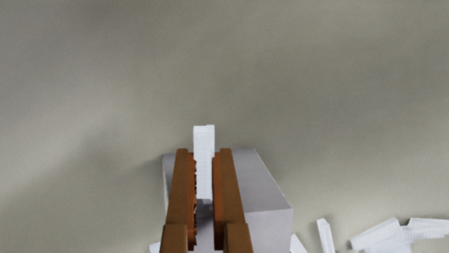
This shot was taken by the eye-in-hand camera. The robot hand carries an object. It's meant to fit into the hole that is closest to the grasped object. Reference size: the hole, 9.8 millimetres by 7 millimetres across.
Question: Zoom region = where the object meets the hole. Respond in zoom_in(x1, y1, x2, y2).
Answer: zoom_in(150, 120, 250, 220)
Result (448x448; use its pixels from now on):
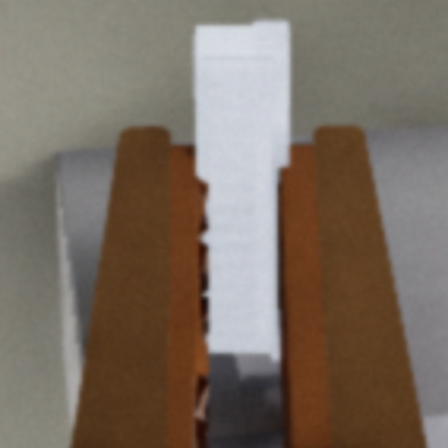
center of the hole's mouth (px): (293, 366)
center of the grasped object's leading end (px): (243, 344)
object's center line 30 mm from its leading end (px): (242, 46)
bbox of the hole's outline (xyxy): [233, 341, 355, 391]
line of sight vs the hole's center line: 59°
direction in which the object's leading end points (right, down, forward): [-0.02, 0.88, 0.47]
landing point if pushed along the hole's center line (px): (243, 364)
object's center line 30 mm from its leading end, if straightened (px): (241, 27)

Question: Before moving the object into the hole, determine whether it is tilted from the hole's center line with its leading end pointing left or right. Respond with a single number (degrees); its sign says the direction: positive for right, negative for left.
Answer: 0

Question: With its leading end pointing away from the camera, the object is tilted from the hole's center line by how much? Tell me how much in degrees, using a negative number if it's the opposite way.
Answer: 7

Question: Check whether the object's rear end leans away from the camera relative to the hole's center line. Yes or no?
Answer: no

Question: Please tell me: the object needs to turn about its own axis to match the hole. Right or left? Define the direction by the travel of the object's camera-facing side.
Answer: right

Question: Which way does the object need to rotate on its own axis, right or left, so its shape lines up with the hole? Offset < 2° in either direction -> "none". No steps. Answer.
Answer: right

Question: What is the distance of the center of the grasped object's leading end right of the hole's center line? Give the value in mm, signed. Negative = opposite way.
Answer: -4.5

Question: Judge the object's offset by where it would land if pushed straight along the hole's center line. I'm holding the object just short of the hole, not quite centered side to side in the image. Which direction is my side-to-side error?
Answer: Leftward.

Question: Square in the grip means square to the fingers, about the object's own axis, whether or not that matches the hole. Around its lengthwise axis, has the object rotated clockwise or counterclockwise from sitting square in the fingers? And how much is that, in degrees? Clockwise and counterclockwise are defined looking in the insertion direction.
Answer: clockwise, 1°
